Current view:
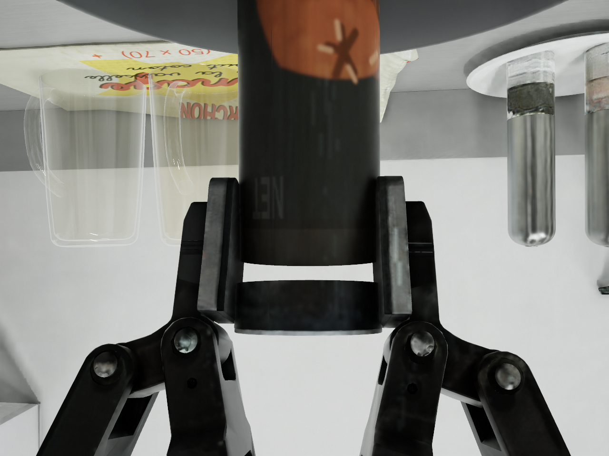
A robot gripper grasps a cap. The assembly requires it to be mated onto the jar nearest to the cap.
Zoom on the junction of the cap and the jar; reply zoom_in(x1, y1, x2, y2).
zoom_in(200, 150, 470, 420)
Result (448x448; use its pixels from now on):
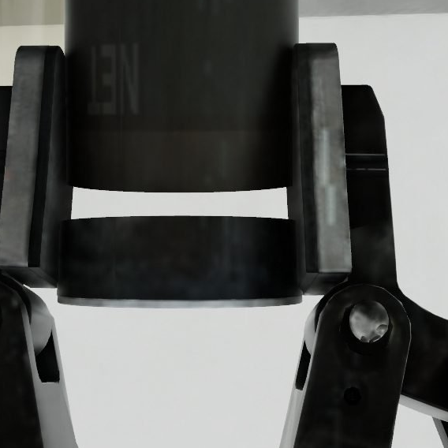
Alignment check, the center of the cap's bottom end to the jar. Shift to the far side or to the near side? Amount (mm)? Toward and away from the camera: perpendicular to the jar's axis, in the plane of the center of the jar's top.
Unclear from this view: probably between 2.0 mm to the far side and 12.0 mm to the far side. A closer look or another angle would help.
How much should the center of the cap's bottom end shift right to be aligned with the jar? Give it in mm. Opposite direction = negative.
0.5
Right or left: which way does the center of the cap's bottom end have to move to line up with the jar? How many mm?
Right, 0.5 mm
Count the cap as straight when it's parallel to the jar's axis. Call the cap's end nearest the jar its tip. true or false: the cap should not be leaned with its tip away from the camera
true
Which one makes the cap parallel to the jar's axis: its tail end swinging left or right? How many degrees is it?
0 degrees
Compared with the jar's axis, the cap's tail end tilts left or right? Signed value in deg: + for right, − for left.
0
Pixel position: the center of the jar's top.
x=182, y=182
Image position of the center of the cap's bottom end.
x=179, y=223
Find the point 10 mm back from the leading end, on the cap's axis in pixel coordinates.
x=179, y=283
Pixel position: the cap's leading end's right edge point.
x=300, y=222
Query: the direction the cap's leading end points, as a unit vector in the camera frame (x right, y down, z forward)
[0.00, -0.99, 0.17]
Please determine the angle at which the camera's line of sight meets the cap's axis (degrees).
87 degrees
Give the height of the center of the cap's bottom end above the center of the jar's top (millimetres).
6.5 mm
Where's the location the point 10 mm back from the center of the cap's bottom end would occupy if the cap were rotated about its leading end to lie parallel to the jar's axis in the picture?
x=180, y=282
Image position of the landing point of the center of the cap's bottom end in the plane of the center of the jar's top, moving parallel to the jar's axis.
x=179, y=184
